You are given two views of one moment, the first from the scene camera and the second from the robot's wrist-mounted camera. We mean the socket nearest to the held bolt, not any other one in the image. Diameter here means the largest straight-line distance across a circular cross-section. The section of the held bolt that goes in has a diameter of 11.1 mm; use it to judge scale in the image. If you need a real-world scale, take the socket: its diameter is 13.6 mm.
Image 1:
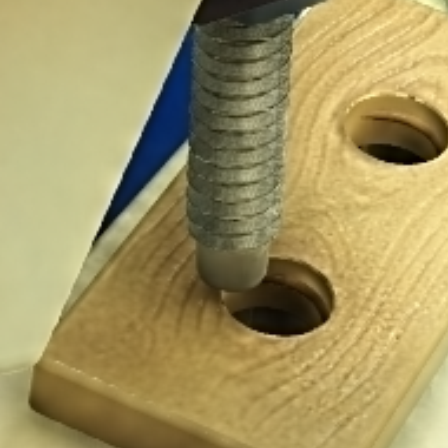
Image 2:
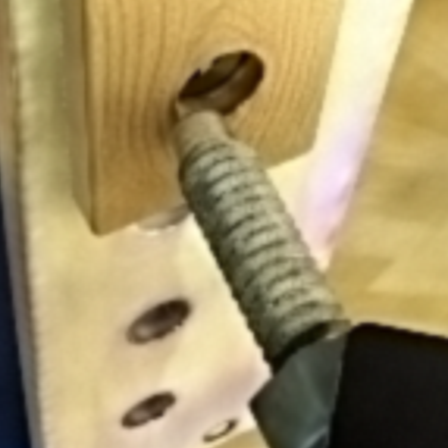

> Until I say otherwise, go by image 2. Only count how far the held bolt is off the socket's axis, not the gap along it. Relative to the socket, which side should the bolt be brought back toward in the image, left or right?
Right
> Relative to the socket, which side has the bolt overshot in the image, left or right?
Left
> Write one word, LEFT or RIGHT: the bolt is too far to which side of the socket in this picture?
LEFT
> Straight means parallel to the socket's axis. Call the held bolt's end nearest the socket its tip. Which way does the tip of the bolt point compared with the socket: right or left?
Right
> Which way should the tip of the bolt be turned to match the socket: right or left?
Left
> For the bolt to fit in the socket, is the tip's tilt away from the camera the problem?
Yes
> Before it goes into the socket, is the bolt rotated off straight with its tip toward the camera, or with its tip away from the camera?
It's rotated with its tip away from the camera.
